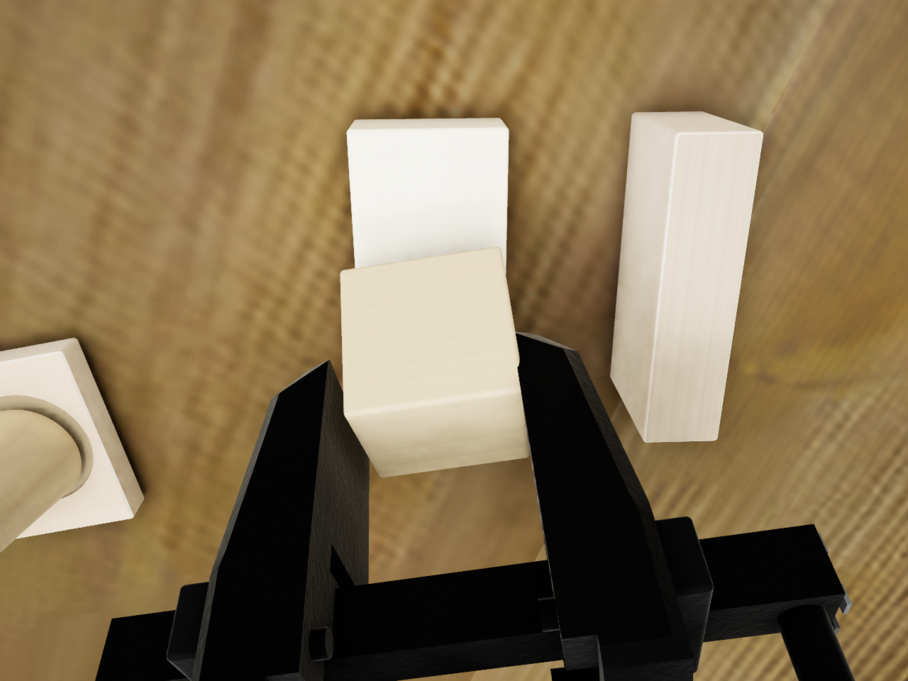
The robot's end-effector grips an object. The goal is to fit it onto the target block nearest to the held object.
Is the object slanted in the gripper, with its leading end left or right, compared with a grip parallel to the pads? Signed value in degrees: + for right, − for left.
0

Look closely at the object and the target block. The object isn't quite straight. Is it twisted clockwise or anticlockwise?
anticlockwise

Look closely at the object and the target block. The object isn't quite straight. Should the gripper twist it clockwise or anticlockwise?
clockwise

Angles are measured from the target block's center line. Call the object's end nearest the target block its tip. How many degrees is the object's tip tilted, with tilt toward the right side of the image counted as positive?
-4°

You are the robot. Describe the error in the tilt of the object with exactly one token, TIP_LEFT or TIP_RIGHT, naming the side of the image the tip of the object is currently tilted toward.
TIP_LEFT

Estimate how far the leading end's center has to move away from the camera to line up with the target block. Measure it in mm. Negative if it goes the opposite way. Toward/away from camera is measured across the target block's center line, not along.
0

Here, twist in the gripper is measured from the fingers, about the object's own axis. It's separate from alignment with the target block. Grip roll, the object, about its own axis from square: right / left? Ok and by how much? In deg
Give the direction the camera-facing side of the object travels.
right, 1°

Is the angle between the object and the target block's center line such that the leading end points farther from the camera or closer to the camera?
closer

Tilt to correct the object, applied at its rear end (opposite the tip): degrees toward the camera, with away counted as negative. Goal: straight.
35°

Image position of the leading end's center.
x=431, y=301

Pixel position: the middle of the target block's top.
x=431, y=283

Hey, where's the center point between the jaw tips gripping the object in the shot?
x=443, y=397

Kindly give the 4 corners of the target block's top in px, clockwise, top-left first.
x=345, y=128, x=510, y=126, x=504, y=414, x=363, y=417

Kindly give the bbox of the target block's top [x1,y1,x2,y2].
[345, 126, 510, 417]

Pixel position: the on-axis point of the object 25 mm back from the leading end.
x=443, y=423

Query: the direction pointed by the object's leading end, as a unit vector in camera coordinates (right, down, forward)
[-0.10, -0.85, 0.51]

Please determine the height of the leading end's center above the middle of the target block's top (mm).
10 mm

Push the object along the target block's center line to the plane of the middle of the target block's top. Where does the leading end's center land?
x=430, y=283
